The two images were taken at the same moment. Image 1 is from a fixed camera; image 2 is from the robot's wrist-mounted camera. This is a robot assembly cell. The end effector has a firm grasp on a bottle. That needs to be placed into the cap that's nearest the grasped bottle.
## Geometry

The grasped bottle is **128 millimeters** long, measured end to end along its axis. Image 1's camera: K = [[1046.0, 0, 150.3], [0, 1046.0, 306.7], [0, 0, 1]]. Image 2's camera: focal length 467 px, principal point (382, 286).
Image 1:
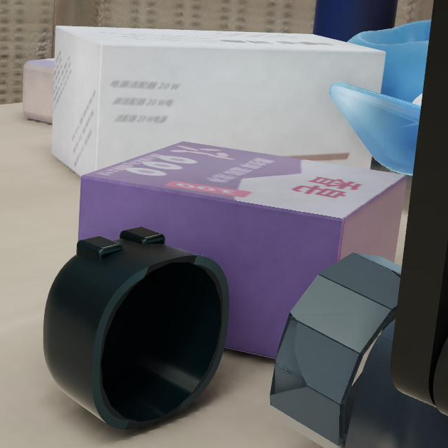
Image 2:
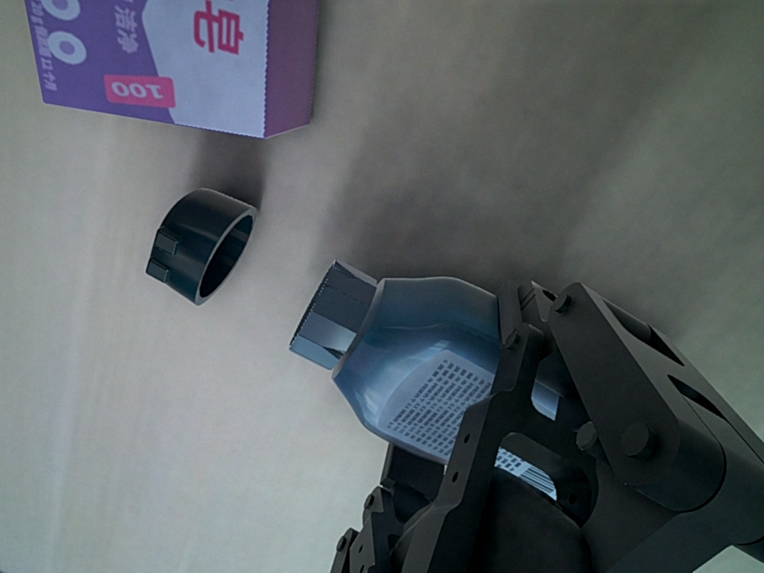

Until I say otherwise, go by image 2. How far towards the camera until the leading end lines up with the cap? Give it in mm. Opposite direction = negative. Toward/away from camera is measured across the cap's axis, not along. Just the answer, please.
-13.3
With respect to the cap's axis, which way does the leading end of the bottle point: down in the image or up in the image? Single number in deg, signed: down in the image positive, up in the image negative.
1
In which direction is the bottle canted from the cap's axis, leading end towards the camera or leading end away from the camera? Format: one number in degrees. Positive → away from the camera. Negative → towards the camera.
-5
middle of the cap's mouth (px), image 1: (164, 342)
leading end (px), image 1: (332, 340)
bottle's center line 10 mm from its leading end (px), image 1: (375, 363)
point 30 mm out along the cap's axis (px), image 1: (277, 394)
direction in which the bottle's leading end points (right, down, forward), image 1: [-0.66, -0.38, 0.64]
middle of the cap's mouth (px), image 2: (227, 256)
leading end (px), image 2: (311, 303)
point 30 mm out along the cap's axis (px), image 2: (299, 296)
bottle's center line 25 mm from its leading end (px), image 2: (374, 337)
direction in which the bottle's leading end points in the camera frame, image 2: [-0.86, -0.48, -0.16]
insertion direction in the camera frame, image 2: [-0.87, -0.49, -0.07]
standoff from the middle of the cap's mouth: 35.5 mm
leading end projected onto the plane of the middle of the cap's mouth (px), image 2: (218, 251)
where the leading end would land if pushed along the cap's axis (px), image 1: (193, 285)
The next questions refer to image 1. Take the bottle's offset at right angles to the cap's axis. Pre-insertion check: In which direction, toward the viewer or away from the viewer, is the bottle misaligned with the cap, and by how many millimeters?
Away from the viewer, 1.4 mm
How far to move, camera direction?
1.4 mm toward the camera.
